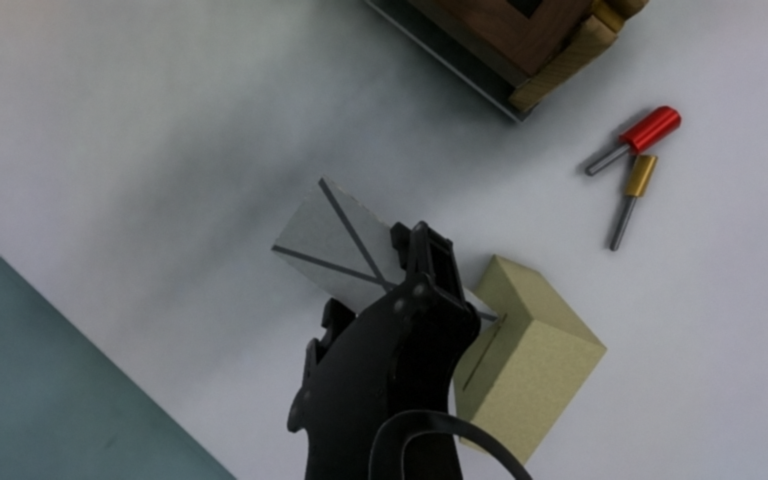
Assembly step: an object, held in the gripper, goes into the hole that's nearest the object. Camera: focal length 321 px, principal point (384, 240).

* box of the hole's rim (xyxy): [462, 312, 507, 392]
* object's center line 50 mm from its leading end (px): (401, 295)
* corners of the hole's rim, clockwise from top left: (506, 312), (507, 315), (463, 392), (462, 388)
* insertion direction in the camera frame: [0.93, 0.38, -0.03]
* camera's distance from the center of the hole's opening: 20.6 cm
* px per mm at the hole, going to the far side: 0.7
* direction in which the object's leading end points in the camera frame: [0.78, 0.61, 0.12]
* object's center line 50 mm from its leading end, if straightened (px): (388, 313)
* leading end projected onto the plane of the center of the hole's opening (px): (481, 351)
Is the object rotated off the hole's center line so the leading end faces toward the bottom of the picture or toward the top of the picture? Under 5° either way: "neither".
down
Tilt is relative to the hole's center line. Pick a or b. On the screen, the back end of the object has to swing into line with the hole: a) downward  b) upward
a
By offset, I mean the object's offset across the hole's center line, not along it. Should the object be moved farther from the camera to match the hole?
No
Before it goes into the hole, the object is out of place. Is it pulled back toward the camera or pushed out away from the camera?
Pushed out
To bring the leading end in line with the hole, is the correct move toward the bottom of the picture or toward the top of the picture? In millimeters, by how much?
down, 0.6 mm
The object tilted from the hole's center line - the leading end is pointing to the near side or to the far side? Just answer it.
far side
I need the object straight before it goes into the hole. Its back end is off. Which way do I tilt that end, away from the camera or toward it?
Away from the camera.
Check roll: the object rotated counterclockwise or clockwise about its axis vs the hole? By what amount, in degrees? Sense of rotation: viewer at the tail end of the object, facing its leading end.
clockwise, 5°
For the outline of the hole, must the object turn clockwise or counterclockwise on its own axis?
counterclockwise
